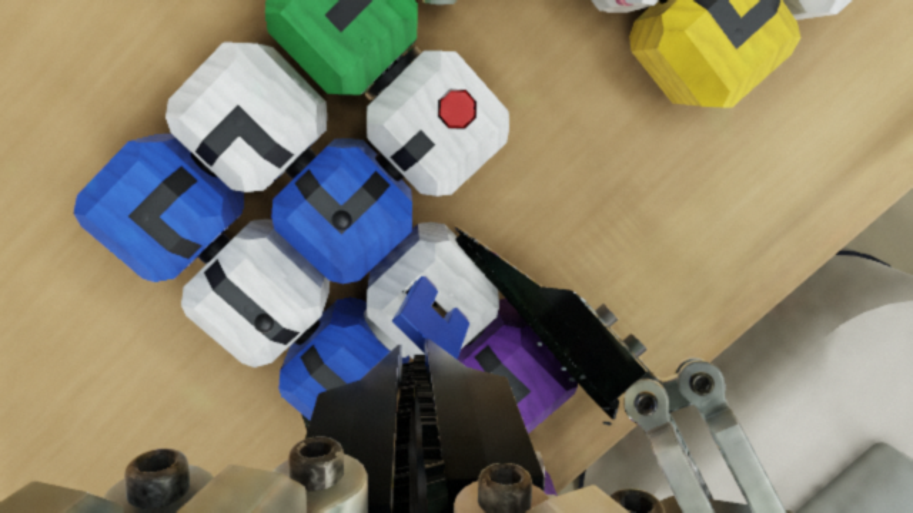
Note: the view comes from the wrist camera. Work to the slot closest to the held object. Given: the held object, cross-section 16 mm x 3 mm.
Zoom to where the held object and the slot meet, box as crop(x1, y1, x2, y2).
crop(340, 180, 510, 350)
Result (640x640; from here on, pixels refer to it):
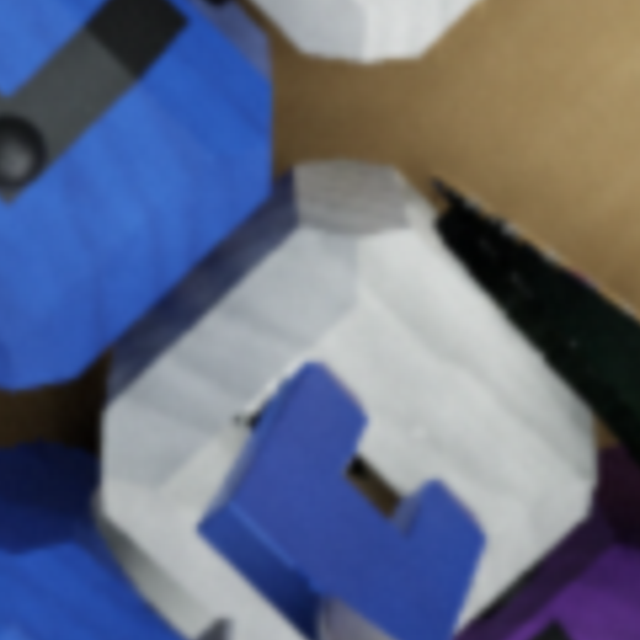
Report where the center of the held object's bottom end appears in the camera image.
(393, 442)
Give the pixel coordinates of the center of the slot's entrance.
(353, 490)
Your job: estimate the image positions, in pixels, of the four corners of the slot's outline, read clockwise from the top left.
(244, 424), (287, 385), (460, 554), (418, 591)
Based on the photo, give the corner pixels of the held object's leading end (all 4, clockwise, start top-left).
(297, 368), (320, 348), (487, 515), (464, 534)
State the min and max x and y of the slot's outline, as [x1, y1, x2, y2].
[244, 385, 460, 591]
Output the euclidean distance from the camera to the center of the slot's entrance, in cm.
16.2 cm
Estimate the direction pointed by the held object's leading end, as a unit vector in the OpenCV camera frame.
[0.18, -0.37, 0.91]
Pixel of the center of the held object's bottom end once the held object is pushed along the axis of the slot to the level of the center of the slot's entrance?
(385, 401)
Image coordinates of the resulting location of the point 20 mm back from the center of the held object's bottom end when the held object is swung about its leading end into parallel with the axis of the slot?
(416, 563)
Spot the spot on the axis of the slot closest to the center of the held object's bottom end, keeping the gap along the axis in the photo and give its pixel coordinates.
(359, 534)
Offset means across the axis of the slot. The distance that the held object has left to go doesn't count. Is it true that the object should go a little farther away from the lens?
Yes
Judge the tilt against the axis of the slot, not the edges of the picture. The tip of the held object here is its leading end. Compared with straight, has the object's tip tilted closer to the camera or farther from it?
Closer to the camera.
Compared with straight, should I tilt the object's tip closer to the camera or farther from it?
Farther from the camera.
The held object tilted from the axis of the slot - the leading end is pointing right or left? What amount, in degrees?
right, 15.6 degrees
